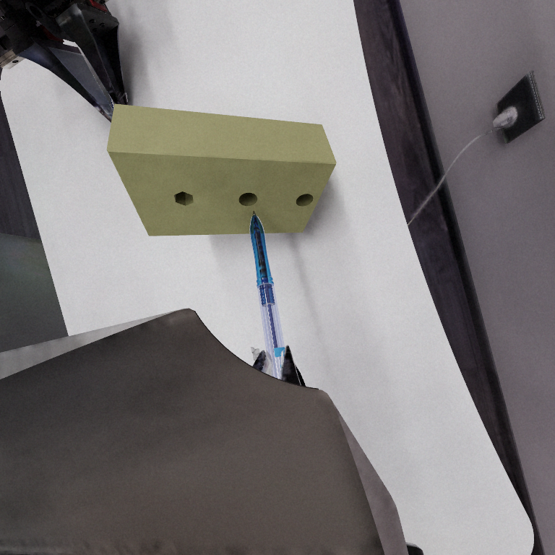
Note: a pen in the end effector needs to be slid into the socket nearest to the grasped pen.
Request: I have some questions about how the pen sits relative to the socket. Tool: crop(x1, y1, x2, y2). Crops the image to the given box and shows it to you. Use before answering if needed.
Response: crop(220, 180, 320, 280)
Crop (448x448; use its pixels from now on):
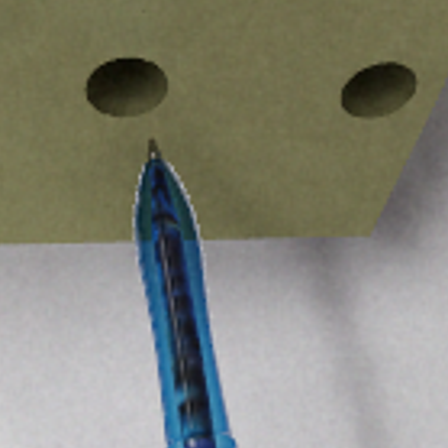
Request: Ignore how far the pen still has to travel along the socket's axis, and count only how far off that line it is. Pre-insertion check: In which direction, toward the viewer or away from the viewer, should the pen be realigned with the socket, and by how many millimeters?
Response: Toward the viewer, 3.2 mm
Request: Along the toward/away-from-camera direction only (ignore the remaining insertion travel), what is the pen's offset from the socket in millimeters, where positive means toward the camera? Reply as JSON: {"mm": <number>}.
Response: {"mm": -3.2}
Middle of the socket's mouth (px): [127, 88]
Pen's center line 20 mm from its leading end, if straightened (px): [169, 246]
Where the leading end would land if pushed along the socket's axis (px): [145, 100]
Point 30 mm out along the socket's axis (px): [152, 251]
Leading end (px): [151, 138]
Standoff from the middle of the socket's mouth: 7.3 mm
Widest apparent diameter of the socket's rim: 83 px
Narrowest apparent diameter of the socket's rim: 60 px
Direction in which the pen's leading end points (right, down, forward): [-0.17, -0.91, 0.38]
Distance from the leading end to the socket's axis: 4.1 mm
